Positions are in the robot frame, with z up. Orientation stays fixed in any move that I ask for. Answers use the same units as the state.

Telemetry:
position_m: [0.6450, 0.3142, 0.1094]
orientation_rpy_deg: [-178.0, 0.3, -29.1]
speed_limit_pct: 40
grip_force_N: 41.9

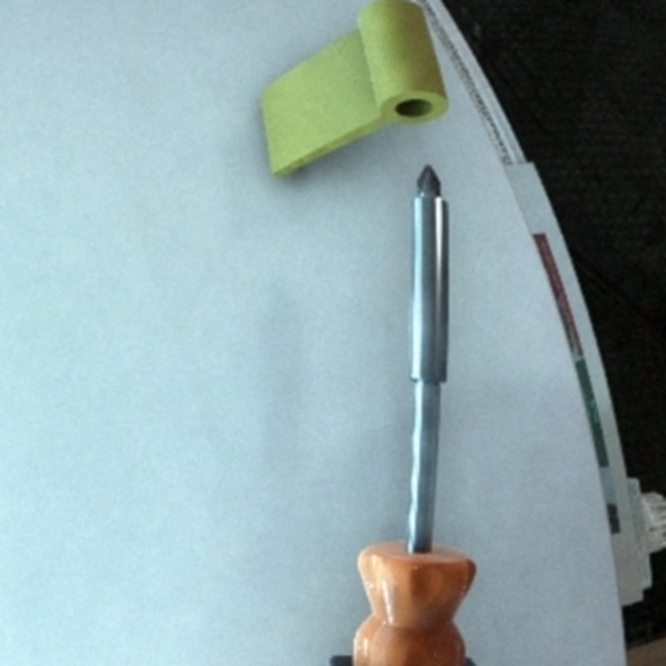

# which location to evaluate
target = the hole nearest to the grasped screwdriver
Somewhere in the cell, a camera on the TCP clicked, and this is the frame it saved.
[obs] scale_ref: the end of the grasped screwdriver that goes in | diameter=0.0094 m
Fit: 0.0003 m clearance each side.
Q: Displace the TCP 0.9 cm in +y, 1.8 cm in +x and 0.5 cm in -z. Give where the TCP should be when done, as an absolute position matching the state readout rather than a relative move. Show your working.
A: Now at [0.6450, 0.3142, 0.1094]
Move by [0.0180, 0.0090, -0.0050]
x: 0.6450 + 0.0180 = 0.6630
y: 0.3142 + 0.0090 = 0.3232
z: 0.1094 - 0.0050 = 0.1044
Answer: [0.6630, 0.3232, 0.1044]

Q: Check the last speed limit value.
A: 40%
